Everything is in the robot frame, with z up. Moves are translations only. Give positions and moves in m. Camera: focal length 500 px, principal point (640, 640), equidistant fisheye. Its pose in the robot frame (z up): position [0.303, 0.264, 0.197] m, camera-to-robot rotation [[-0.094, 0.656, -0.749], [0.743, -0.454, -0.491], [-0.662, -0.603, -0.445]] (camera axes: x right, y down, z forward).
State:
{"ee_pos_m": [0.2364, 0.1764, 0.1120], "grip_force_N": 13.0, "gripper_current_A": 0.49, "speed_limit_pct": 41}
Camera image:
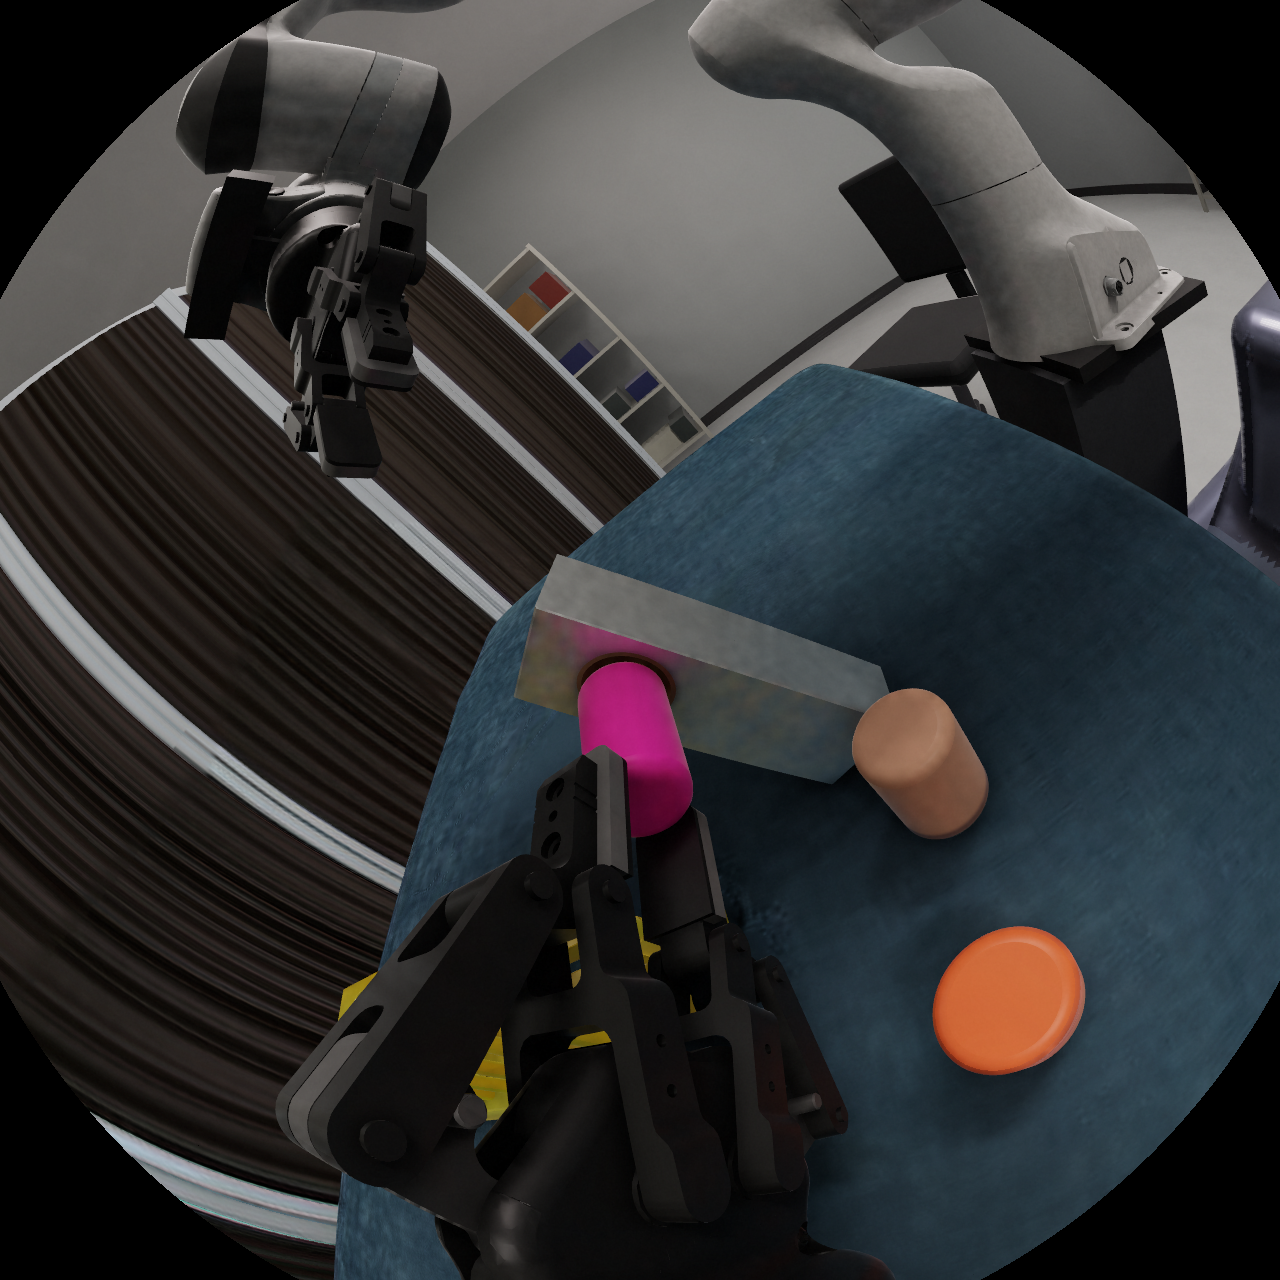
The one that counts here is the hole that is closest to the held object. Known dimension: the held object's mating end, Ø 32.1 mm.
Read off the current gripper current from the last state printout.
0.49 A
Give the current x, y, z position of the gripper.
[0.2364, 0.1764, 0.1120]
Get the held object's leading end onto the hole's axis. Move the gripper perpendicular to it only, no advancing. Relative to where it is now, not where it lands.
[0.0000, -0.0008, -0.0015]
